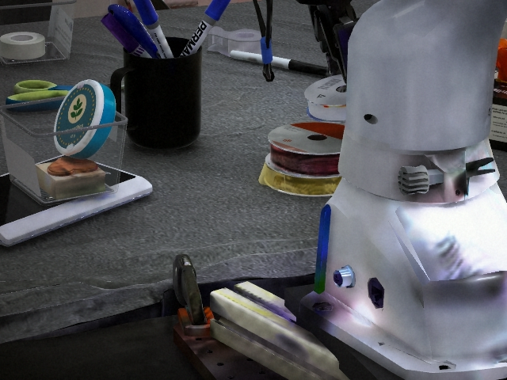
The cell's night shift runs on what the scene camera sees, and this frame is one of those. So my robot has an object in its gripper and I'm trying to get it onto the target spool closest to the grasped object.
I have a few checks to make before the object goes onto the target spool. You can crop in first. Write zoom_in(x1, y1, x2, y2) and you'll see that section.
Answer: zoom_in(220, 0, 500, 280)
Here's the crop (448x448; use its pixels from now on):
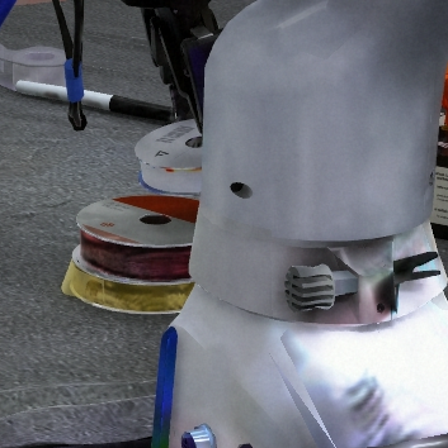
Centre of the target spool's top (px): (155, 218)
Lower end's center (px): (204, 170)
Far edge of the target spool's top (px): (156, 193)
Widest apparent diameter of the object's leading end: 133 px
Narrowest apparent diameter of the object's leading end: 49 px
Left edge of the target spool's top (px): (75, 217)
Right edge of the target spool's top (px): (235, 220)
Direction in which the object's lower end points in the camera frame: [0.15, 0.90, 0.40]
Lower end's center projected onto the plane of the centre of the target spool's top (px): (203, 221)
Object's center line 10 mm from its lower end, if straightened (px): (204, 154)
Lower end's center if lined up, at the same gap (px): (156, 167)
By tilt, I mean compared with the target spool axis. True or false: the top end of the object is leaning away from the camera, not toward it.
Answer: False
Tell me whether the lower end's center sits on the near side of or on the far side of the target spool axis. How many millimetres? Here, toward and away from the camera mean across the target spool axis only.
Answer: Can't tell exactly from this view: probably between 10.0 mm to the near side and 1.0 mm to the far side. I'd look again from closer, or from another side.
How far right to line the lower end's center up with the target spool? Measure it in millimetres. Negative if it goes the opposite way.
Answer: -29.7
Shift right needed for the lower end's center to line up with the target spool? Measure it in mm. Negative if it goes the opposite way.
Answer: -29.7
